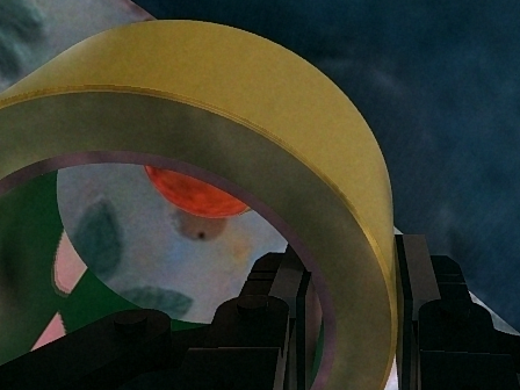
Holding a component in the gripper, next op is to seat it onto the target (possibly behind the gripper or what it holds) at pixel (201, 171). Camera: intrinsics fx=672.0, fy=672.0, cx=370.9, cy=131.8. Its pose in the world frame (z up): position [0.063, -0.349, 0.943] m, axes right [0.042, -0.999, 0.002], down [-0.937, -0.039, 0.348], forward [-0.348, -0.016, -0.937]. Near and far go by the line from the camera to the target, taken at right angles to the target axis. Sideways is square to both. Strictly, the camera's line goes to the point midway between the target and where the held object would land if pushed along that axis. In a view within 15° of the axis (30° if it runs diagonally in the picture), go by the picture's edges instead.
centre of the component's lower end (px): [197, 211]
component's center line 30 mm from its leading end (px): [164, 278]
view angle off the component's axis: 33 degrees
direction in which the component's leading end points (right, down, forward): [0.01, -0.39, 0.92]
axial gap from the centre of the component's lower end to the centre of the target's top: 18 mm
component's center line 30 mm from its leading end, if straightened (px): [165, 272]
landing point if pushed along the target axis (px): [212, 183]
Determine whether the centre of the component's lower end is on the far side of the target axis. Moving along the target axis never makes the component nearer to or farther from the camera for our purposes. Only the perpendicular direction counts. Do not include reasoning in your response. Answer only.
yes
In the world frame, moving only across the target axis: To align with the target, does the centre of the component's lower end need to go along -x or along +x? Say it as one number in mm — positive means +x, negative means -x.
4
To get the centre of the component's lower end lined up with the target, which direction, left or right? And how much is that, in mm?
left, 4 mm
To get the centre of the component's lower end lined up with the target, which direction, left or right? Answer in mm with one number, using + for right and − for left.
-4
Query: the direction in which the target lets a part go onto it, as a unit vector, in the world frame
[0.00, 0.00, -1.00]
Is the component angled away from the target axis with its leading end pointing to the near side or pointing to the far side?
near side
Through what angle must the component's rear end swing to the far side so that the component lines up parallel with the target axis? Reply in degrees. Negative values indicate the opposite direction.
-3
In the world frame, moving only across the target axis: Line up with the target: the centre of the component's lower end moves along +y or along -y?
+y
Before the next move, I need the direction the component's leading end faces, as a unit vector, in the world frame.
[0.05, -0.01, -1.00]
